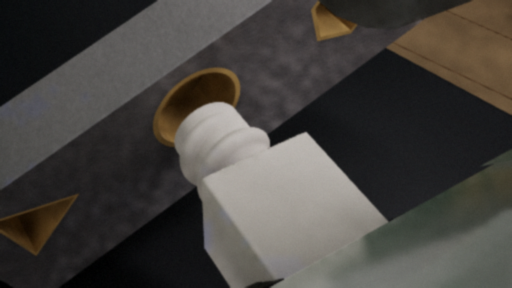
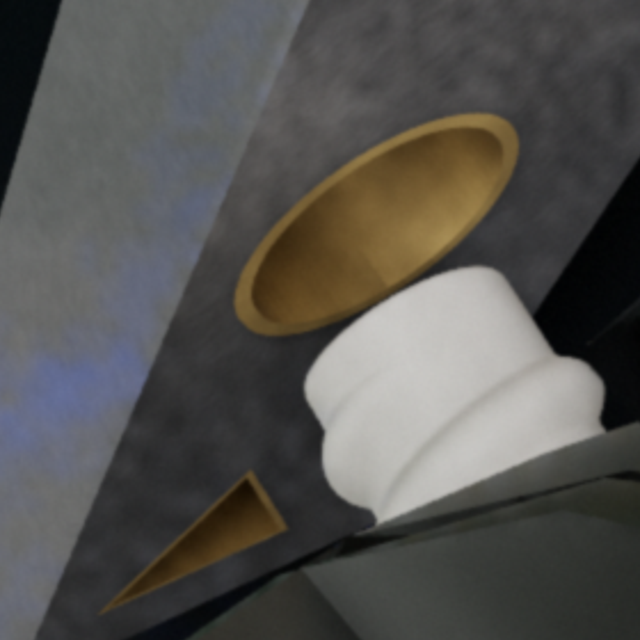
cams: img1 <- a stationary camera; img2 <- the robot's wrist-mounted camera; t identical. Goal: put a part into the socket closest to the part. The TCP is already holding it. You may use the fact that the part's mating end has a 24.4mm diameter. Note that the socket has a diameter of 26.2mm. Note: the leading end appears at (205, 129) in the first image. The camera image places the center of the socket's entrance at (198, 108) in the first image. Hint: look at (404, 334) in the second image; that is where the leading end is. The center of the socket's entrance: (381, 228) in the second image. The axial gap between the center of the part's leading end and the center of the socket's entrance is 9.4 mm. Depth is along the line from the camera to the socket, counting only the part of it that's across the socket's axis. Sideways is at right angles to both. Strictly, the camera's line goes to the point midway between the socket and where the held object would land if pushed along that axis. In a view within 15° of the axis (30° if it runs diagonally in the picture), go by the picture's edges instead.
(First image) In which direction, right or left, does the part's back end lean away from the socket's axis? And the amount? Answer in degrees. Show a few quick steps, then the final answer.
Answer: Leading end at (205, 129)
30 mm back along its center line: (263, 204)
If it were straight, that would be at (267, 204)
The difference has a component of 2.6 px left
At about 3.94 px/mm, that's 2.6 / 3.94 = 0.7 mm
Its back end leans asin(0.7 / 30) = 1° that way, so its leading end points right
Answer: left, 1°
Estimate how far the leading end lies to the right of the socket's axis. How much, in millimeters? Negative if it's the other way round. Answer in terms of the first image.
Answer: -2.1
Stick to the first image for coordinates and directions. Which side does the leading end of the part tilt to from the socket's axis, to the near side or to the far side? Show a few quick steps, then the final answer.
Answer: If it were straight, the part would be seen about 56° from end-on
It's seen about 53° from end-on
Its back end leans 56 - 53 = 3° to the near side, so its leading end points to the far side
Answer: far side
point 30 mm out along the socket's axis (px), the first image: (256, 178)
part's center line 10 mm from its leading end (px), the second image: (463, 428)
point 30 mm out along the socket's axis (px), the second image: (575, 499)
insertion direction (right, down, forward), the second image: [-0.58, -0.75, 0.33]
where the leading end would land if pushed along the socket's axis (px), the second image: (347, 253)
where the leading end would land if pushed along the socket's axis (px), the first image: (188, 108)
